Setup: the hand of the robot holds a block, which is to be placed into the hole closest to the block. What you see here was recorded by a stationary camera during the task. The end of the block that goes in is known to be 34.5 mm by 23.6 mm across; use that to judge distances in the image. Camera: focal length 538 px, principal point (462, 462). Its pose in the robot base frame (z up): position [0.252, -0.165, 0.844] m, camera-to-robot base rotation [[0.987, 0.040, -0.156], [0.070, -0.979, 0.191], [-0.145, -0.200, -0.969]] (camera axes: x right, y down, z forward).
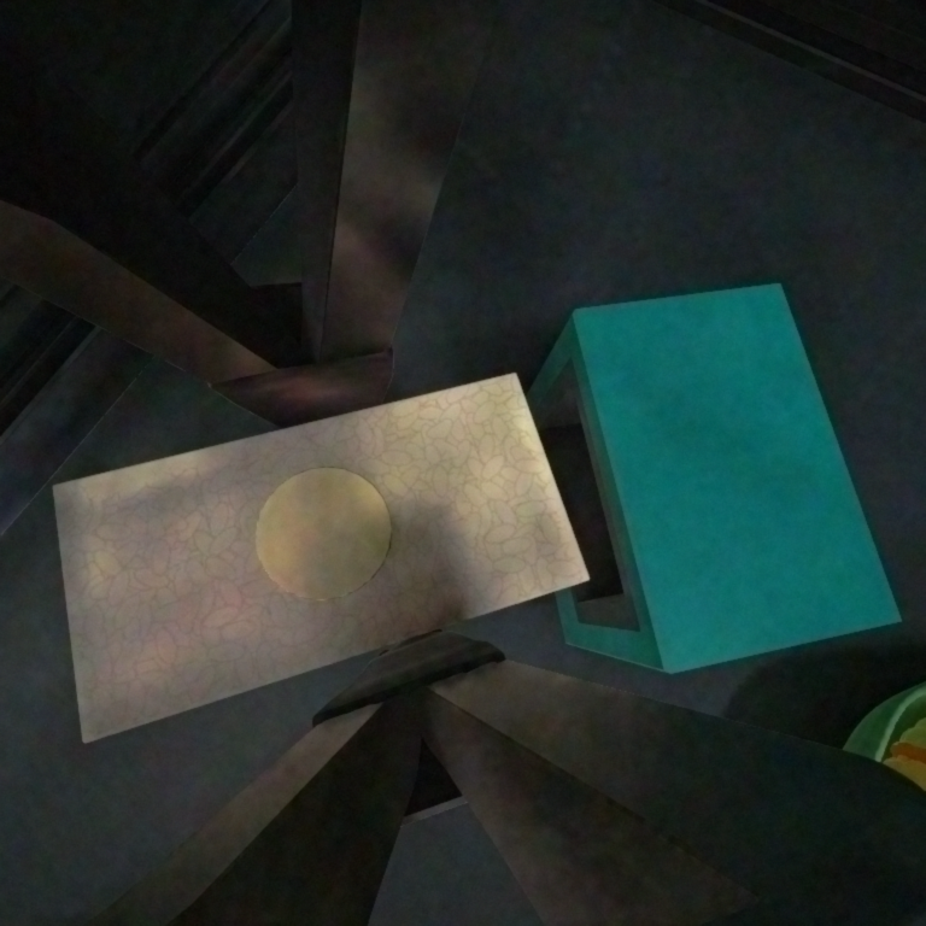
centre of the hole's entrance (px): (575, 502)
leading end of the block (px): (534, 488)
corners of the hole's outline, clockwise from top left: (572, 384), (626, 603), (577, 602), (538, 430)
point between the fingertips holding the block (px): (389, 536)
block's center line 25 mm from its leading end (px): (395, 527)
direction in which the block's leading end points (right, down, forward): [0.95, -0.26, 0.17]
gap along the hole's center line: 7.2 mm
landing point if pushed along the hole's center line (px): (573, 481)
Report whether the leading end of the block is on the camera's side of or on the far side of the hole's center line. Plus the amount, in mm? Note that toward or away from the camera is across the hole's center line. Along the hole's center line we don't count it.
1.4 mm to the camera's side
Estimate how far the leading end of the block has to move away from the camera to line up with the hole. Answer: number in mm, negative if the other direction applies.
+1.4
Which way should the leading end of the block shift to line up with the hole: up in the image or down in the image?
down
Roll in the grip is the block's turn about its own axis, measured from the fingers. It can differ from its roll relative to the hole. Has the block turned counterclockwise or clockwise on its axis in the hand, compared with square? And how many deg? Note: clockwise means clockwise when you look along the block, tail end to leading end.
1 degree counterclockwise
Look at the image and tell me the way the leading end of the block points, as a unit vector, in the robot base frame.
[0.90, 0.35, -0.25]
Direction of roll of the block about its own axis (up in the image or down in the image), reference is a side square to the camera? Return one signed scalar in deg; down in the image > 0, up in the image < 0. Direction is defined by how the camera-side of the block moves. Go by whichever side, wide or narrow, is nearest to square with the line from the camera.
-9
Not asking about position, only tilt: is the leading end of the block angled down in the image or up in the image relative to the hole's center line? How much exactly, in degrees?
6 degrees up
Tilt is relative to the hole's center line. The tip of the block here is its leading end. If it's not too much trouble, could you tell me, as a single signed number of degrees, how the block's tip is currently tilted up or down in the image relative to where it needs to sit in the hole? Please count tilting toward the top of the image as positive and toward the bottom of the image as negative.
+6°
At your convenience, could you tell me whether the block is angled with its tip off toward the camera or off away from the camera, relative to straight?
Away
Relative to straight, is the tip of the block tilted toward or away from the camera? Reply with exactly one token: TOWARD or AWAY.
AWAY
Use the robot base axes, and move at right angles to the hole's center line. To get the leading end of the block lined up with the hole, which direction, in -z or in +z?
-z
